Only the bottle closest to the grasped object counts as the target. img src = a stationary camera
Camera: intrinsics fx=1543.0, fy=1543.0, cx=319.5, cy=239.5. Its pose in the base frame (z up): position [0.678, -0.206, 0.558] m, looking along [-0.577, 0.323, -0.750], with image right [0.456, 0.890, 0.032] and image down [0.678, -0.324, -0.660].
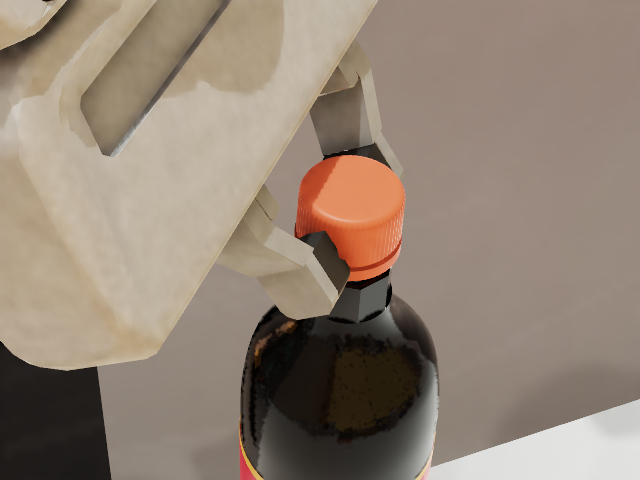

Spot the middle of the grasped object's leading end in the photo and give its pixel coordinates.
(347, 242)
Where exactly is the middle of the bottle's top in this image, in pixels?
(350, 256)
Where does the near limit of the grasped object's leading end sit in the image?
(344, 281)
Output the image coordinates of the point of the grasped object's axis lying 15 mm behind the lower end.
(351, 205)
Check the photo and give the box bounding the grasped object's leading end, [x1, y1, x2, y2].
[293, 204, 400, 282]
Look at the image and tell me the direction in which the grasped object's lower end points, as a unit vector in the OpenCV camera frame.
[-0.06, 0.69, 0.72]
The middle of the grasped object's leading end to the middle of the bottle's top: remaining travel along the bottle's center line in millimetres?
2.2 mm
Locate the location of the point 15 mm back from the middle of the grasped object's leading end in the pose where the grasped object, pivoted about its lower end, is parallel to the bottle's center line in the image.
(349, 206)
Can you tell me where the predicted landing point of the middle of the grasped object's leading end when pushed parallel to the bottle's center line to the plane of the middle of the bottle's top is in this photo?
(346, 247)
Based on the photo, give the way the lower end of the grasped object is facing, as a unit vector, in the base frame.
[0.03, -0.04, -1.00]
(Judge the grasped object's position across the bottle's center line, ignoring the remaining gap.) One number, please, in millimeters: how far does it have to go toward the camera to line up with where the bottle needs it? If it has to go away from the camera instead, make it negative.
+3.0 mm
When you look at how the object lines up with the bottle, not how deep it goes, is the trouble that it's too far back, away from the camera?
Yes
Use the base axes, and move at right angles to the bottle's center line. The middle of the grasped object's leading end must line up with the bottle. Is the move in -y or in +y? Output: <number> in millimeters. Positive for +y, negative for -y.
-0.5
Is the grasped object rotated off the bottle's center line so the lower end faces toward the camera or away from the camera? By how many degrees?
Toward, 2.8°
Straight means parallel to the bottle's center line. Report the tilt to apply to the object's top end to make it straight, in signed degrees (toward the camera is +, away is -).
+2.8°
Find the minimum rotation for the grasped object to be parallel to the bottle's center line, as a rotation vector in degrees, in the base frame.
[3, 2, 0]
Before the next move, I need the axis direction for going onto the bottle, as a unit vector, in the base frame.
[0.00, 0.00, -1.00]
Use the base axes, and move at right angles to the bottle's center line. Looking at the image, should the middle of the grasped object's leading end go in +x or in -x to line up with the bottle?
+x
